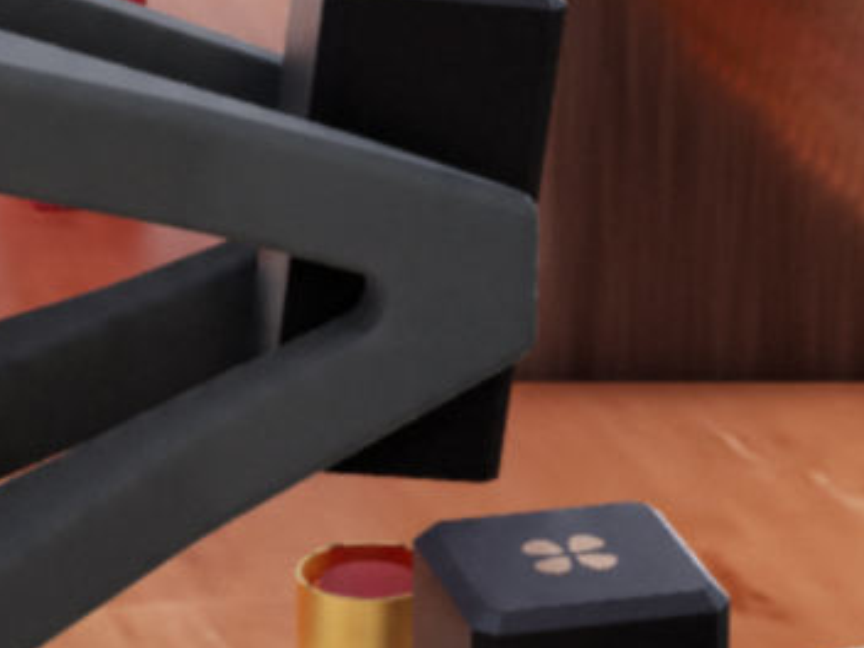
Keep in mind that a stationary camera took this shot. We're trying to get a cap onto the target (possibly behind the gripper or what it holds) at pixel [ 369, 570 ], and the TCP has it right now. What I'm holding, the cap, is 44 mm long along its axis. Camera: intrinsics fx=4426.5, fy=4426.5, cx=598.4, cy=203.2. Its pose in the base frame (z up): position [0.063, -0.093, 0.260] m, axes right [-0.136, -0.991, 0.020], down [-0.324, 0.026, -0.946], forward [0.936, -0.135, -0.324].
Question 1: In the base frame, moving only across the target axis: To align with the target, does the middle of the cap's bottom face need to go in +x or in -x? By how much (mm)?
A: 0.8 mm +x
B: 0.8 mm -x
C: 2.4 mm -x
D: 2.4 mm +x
C
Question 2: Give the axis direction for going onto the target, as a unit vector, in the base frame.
[0.00, 0.00, -1.00]
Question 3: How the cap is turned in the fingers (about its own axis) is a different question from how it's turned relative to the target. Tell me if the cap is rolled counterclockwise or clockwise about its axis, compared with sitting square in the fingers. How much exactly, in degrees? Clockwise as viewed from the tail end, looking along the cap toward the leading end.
clockwise, 7 degrees
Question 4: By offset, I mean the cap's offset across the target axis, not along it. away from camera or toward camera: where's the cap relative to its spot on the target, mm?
away from camera, 2.4 mm
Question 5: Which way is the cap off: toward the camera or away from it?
Away from the camera, 2.4 mm.
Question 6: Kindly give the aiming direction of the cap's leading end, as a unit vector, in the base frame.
[-0.03, 0.13, -0.99]
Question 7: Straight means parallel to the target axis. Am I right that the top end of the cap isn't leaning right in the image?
No
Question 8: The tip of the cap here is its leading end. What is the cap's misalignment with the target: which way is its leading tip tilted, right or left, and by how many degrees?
Left, 7 degrees
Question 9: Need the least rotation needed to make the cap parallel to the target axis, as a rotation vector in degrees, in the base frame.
[-7, -2, 0]
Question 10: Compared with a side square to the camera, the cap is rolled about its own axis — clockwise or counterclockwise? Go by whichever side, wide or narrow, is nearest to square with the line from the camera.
counterclockwise
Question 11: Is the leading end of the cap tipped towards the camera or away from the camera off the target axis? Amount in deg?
towards, 2 degrees
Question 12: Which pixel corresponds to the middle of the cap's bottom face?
[367, 434]
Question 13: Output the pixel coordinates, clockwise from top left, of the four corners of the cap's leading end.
[238, 386], [464, 403], [502, 484], [265, 468]
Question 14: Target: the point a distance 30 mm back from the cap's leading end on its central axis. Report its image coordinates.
[411, 109]
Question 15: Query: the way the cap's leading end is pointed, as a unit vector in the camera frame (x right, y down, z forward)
[-0.14, 0.95, 0.28]
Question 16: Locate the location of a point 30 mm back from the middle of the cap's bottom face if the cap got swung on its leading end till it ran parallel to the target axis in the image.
[368, 110]
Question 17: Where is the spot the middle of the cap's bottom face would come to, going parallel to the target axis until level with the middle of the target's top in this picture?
[367, 560]
